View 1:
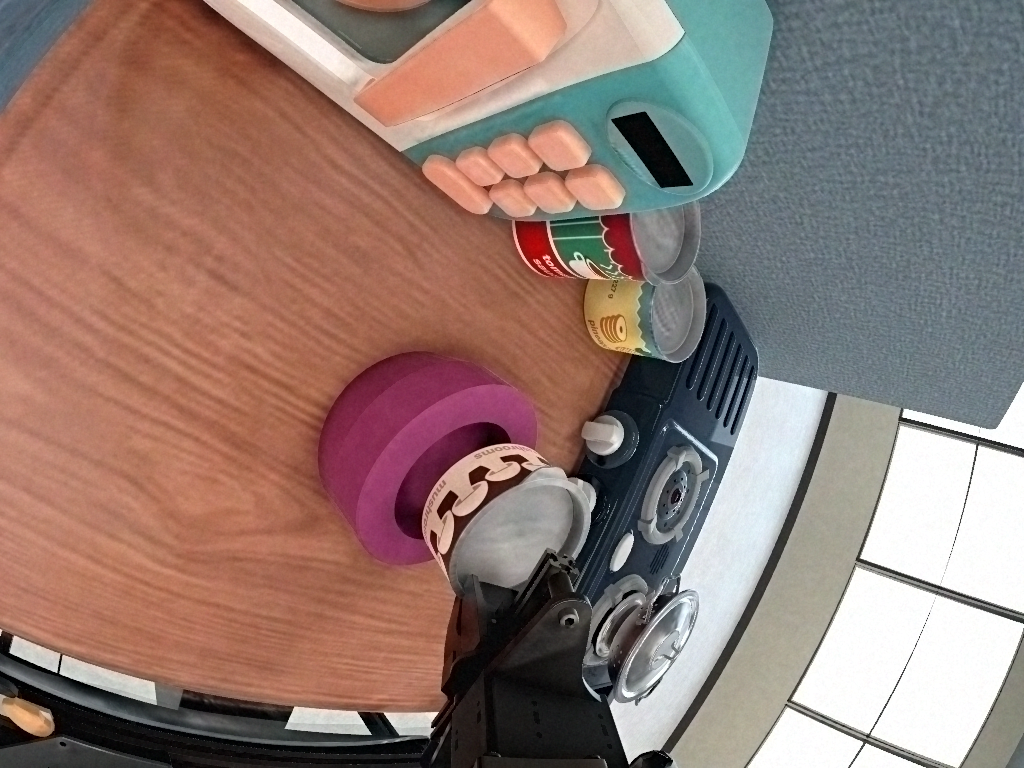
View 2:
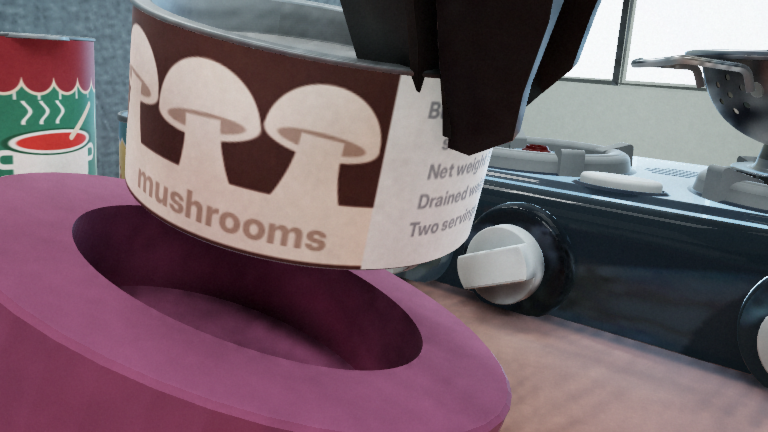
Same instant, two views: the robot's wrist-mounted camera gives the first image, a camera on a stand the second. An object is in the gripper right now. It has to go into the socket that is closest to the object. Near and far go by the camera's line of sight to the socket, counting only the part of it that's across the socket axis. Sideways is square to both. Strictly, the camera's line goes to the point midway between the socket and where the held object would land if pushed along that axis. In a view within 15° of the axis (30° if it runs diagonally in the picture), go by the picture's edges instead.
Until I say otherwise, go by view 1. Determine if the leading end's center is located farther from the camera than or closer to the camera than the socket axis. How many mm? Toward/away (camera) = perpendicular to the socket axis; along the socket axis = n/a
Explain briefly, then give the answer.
View 1: leading end at (489, 506), socket at (456, 484)
View 2: leading end at (305, 190), socket at (259, 276)
Let g be the gap along the axis, d the offset away from view 1's camera, and s the offset to the right in view 1
s ≈ 2.9 mm
In view 1 it looks 17.4 mm out along the axis: 0.83 g + 0.55 d = 17.4
In view 2 it looks 2.3 mm across the axis (right is positive): 0.88 d - 0.48 s = 2.3
Solving: g = 18.2 mm, d = 4.2 mm
Final answer: 4.2 mm farther
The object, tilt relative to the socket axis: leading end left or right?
right
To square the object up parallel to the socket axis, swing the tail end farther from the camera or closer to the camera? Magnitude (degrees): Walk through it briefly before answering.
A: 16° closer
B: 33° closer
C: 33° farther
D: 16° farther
If it were straight, the object would be seen about 61° from end-on
It's seen about 45° from end-on
Its tail end leans 61 - 45 = 16° closer to the camera, so its leading end points farther from the camera
Final answer: D
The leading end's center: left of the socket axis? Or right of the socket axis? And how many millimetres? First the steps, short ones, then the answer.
Leading end at (489, 506), socket at (456, 484)
Gap along the axis ≈ 18.1 mm
Pushed straight in, it lands at (464, 483)
Its miss has a component of 6.2 px right
Scale that way ≈ 2.12 px/mm
Offset = 6.2 / 2.12 = 2.9 mm
Final answer: 2.9 mm right
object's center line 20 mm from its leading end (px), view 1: (511, 532)
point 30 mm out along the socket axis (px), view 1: (498, 524)
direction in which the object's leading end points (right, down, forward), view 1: [-0.50, -0.34, 0.80]
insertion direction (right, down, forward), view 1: [-0.66, -0.46, 0.59]
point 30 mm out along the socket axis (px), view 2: (315, 130)
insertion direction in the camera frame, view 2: [-0.38, 0.91, 0.16]
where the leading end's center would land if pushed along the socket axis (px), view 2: (272, 273)
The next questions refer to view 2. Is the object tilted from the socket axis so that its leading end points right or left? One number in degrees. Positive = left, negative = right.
-12
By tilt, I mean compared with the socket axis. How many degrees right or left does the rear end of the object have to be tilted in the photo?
12° right.
